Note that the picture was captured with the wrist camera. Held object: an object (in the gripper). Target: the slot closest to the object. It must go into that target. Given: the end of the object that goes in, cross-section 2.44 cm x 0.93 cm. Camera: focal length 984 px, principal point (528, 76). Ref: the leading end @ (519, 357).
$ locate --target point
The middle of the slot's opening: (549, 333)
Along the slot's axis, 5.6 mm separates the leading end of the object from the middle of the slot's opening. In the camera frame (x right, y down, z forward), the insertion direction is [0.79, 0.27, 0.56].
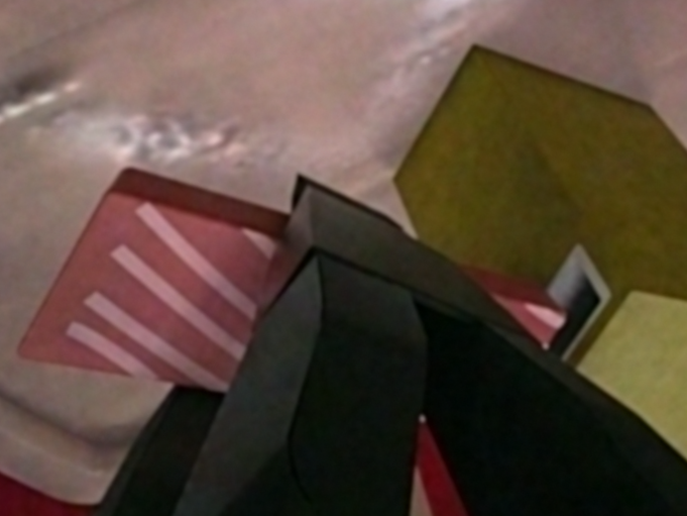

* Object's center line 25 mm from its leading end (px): (406, 332)
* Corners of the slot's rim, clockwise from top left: (574, 254), (602, 300), (523, 412), (500, 363)
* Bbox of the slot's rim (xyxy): [500, 254, 602, 412]
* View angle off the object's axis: 45°
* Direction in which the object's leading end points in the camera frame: [0.69, 0.33, 0.64]
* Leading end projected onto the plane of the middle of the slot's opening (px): (545, 360)
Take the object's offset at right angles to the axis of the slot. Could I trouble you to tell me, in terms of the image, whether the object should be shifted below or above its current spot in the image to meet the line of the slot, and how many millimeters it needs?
Above, 4.6 mm
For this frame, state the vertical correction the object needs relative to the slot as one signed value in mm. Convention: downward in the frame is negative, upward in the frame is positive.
+4.6 mm
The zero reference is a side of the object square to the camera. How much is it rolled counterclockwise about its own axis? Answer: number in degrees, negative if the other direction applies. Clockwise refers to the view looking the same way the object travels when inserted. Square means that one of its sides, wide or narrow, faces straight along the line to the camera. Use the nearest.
-29
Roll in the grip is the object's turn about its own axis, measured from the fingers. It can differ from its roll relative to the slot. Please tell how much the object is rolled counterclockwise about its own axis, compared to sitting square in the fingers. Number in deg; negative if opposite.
13
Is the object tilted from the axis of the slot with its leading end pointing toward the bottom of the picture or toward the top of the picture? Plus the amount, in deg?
3° down
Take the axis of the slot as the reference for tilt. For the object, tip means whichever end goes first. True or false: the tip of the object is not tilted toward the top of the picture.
True
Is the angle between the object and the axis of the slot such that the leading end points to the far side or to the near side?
Far side
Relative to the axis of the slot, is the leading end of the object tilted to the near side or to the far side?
Far side
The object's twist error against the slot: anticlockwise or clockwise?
The twist error is anticlockwise.
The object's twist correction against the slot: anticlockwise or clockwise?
The twist correction is clockwise.
